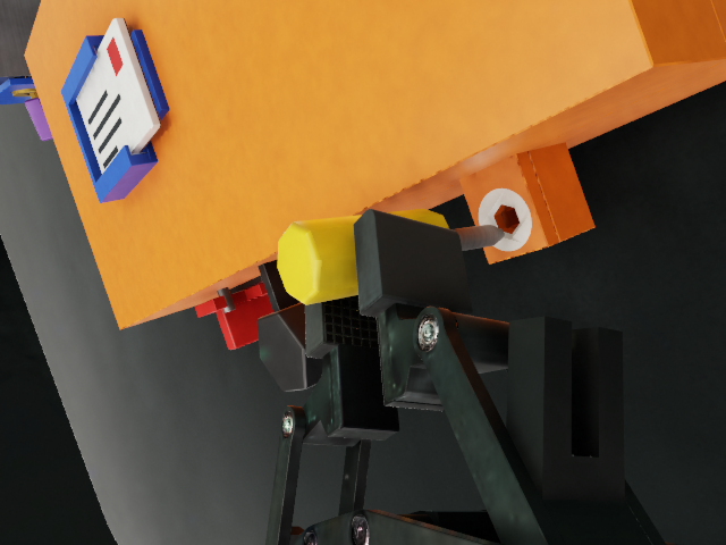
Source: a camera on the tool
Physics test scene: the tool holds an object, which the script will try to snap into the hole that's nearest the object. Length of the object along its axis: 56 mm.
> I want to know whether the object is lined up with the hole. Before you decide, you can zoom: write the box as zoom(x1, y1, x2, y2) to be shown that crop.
zoom(430, 170, 550, 290)
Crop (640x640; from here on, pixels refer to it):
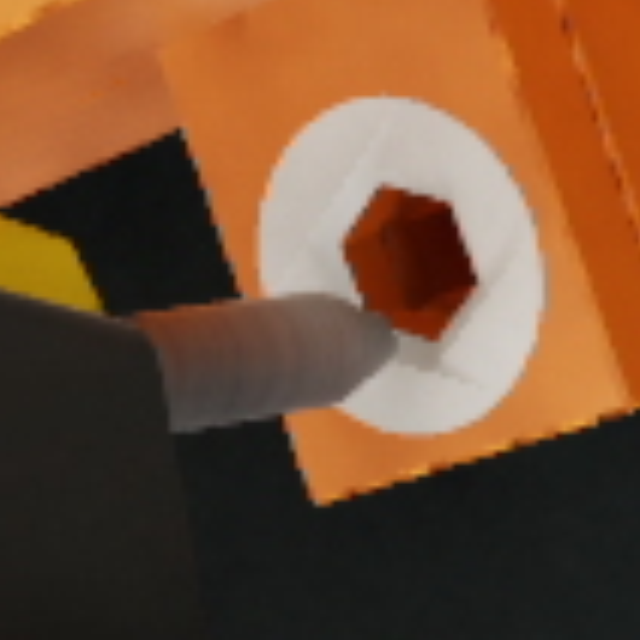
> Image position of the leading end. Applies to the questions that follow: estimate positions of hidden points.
(379, 340)
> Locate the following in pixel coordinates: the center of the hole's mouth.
(394, 268)
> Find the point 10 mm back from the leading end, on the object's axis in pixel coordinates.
(222, 363)
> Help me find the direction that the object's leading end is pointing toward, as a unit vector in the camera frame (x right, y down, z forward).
[0.79, -0.13, 0.59]
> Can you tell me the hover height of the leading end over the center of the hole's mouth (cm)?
0.20 cm
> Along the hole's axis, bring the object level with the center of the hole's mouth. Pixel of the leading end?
(407, 329)
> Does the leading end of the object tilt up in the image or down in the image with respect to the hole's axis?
Down
